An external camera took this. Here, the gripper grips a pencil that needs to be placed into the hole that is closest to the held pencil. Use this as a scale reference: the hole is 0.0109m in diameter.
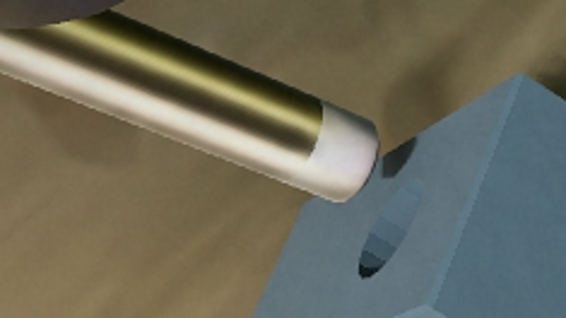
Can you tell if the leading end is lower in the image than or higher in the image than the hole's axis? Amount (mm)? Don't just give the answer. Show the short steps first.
Leading end at [358, 163], hole at [390, 227]
Gap along the axis ≈ 4.9 mm
Pushed straight in, it lands at [400, 188]
Its miss has a component of 39.1 px toward the top of the picture
Scale that way ≈ 10.47 px/mm
Offset = 39.1 / 10.47 = 3.7 mm
So: Higher, 3.7 mm
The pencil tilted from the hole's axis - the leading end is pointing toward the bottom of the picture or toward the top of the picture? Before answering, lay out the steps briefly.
Leading end at [358, 163]
30 mm back along its center line: [74, 47]
If it were straight, that would be at [87, 0]
The difference has a component of 46.9 px toward the bottom of the picture
At about 11.31 px/mm, that's 46.9 / 11.31 = 4.1 mm
Its rear end leans asin(4.1 / 30) = 8° that way, so its leading end points toward the top of the picture
So: Up
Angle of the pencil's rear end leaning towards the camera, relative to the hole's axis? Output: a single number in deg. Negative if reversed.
12
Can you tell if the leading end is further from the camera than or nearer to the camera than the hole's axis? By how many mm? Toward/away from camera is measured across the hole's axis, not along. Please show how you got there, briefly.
Leading end at [358, 163], hole at [390, 227]
Gap along the axis ≈ 4.9 mm
Pushed straight in, it lands at [400, 188]
Its miss has a component of 11.8 px further from the camera
Scale that way ≈ 2.98 px/mm
Offset = 11.8 / 2.98 = 4.0 mm
So: Further, 4.0 mm
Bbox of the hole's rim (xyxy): [358, 178, 423, 278]
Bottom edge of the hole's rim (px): [360, 278]
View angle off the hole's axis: 73 degrees
